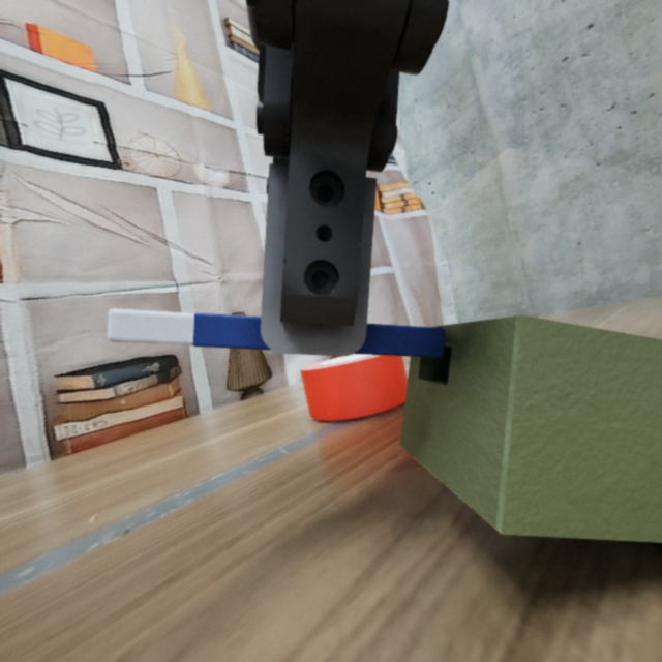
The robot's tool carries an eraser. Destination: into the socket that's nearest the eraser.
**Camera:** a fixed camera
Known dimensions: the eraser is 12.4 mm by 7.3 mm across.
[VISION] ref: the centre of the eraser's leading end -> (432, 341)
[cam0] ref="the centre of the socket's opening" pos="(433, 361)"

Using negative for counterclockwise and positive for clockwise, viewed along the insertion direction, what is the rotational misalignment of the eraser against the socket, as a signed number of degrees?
+5°
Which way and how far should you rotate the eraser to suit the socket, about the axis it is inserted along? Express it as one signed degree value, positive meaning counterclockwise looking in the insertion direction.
+5°
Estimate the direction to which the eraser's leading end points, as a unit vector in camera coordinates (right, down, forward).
[0.99, 0.06, 0.15]
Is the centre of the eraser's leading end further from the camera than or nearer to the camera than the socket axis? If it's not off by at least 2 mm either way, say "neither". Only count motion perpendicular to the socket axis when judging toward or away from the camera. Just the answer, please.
neither
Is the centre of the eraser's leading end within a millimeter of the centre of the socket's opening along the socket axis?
yes
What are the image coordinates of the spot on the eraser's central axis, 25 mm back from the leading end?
(339, 336)
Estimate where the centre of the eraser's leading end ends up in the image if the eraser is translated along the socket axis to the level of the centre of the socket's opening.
(435, 341)
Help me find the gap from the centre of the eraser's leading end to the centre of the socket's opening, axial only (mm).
0.8
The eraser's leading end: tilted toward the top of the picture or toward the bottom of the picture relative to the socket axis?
up
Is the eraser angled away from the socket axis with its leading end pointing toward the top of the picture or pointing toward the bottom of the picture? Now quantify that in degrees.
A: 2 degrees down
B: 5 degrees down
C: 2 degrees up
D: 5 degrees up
D
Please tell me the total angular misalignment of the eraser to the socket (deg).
5
